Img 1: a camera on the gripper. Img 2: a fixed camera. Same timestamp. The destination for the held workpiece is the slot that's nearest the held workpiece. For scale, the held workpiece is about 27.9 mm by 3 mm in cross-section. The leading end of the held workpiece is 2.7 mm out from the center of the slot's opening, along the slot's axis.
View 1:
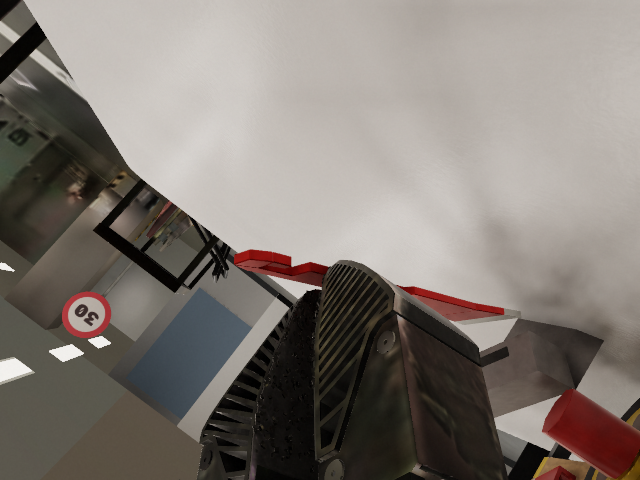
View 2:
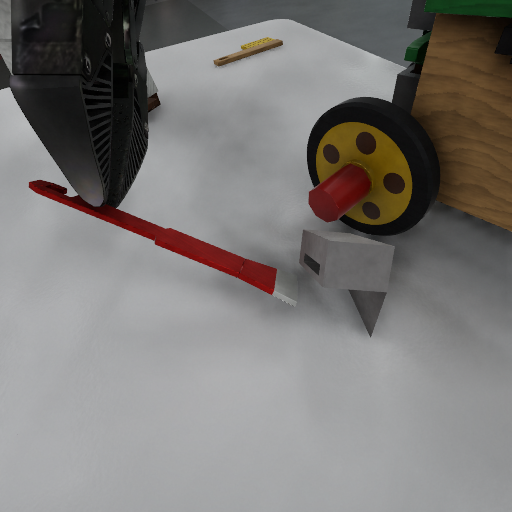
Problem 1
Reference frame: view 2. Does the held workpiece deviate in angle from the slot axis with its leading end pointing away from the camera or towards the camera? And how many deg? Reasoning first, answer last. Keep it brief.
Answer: If it were straight, the held workpiece would be seen about 78° from end-on
It's seen about 78° from end-on
Its back end leans 78 - 78 = 0°
Answer: 0 deg
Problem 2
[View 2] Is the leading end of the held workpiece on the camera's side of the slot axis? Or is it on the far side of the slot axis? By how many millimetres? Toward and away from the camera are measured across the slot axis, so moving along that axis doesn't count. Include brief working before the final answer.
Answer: View 2: leading end at (296, 290), slot at (311, 263)
View 1: leading end at (491, 318), slot at (480, 362)
Let g be the gap along the axis, d the offset away from view 2's camera, and s the offset downward in view 2
s ≈ 13.5 mm
In view 2 it looks 6.2 mm out along the axis: 0.97 g + 0.25 d - 0.01 s = 6.2
In view 1 it looks -20.1 mm across the axis (down is positive): -0.82 d - 0.57 s = -20.1
Solving: g = 2.6 mm, d = 15.1 mm
Answer: far side, 15.1 mm
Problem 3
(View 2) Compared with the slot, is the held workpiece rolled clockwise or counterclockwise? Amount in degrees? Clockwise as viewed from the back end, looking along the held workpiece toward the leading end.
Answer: clockwise, 15 deg
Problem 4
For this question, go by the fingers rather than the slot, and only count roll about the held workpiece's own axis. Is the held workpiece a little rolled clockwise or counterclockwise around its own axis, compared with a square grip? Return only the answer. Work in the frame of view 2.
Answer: clockwise
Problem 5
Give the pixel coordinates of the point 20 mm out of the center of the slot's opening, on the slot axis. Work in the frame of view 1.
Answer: (450, 348)
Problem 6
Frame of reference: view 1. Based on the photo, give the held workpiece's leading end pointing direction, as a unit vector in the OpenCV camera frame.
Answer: [0.70, 0.22, 0.68]
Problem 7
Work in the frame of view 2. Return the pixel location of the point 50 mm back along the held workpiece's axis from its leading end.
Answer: (204, 252)
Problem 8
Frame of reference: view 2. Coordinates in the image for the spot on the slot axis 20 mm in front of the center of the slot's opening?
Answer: (268, 259)
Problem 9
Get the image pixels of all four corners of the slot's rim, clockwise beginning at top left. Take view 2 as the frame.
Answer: (304, 252), (320, 264), (318, 275), (303, 261)
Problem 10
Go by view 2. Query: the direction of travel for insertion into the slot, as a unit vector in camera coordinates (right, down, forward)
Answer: [0.99, 0.08, 0.07]
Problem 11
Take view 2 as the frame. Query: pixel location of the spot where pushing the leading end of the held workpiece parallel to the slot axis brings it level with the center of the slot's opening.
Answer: (301, 290)
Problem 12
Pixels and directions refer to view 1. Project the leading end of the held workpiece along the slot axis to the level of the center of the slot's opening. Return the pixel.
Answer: (495, 320)
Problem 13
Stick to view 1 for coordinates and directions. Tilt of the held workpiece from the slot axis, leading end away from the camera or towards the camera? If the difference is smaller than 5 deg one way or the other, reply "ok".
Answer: away
